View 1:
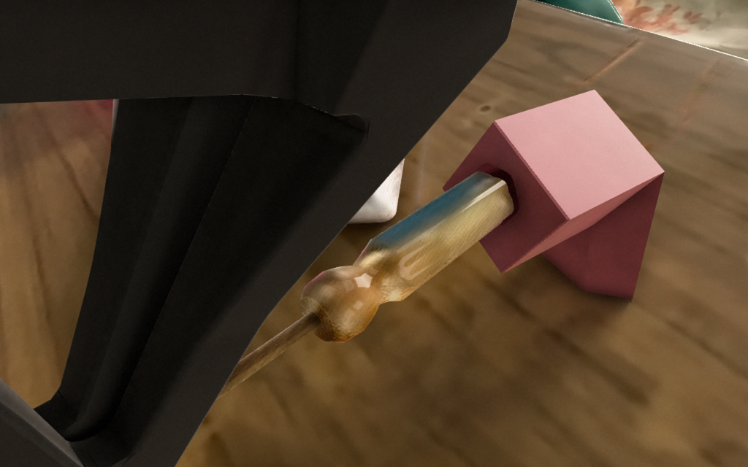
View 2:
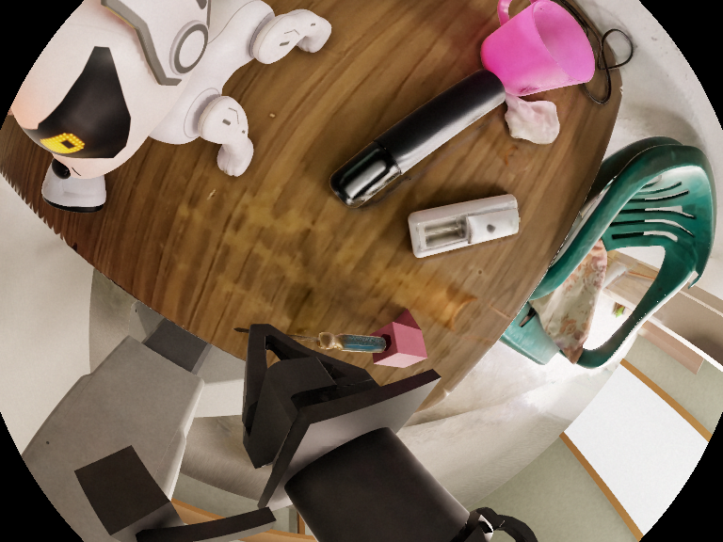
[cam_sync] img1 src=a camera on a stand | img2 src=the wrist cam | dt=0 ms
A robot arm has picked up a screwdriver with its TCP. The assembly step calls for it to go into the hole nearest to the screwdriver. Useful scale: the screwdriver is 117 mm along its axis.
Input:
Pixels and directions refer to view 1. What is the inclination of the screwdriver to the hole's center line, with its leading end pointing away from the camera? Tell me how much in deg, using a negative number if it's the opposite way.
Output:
6

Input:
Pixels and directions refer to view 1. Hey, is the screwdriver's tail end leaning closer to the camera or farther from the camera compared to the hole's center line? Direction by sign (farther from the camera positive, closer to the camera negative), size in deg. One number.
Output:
-6

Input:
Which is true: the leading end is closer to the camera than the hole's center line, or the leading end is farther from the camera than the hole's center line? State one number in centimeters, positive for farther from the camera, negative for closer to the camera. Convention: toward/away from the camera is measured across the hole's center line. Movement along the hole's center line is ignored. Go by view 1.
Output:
-0.21

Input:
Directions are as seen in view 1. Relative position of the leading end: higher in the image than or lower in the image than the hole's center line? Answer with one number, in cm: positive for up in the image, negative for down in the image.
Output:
0.01
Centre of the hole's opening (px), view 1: [493, 194]
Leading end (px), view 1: [494, 193]
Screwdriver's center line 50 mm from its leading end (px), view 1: [341, 302]
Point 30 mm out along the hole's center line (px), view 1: [396, 234]
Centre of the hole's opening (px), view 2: [384, 342]
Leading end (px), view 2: [383, 344]
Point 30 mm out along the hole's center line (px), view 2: [356, 336]
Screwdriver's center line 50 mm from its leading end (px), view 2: [326, 340]
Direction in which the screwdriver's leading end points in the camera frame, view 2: [0.85, 0.20, 0.49]
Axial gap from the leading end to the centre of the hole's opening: 0.15 cm
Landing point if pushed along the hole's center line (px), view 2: [384, 345]
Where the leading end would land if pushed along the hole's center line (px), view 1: [499, 191]
